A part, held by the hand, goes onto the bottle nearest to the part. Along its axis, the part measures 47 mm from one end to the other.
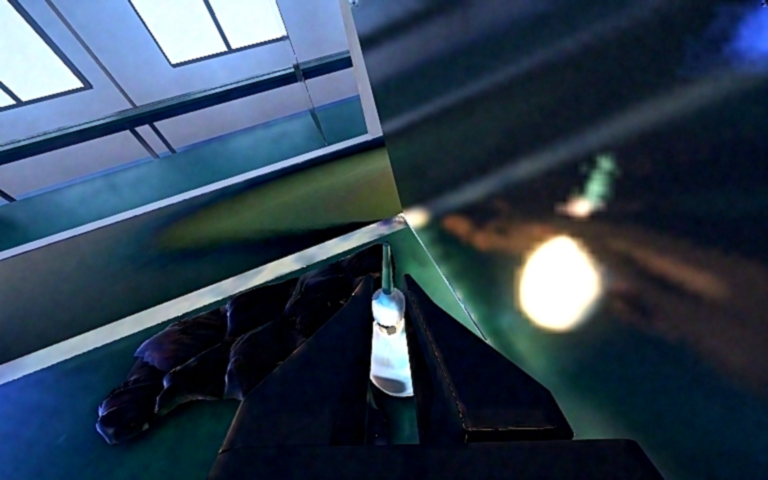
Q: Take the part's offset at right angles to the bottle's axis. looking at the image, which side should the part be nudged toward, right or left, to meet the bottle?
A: left

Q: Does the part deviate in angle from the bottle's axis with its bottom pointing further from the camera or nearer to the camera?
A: further

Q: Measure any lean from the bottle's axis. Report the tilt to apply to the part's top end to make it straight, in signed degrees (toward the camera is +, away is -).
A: -3°

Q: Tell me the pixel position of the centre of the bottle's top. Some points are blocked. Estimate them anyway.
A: (387,317)

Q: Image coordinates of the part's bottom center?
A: (388,311)

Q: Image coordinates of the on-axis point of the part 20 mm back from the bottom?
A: (387,287)

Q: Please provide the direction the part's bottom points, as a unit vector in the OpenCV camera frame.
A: [0.03, 0.72, 0.69]

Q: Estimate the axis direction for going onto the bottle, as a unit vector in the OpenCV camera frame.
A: [0.18, 0.72, 0.67]

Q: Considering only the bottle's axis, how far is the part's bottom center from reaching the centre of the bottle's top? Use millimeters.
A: 6 mm

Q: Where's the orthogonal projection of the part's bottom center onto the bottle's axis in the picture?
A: (385,311)

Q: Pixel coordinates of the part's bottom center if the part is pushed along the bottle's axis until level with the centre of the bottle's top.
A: (390,316)

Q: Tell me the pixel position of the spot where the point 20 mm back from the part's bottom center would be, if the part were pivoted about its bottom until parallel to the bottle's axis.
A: (380,287)

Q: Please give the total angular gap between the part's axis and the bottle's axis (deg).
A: 9 degrees
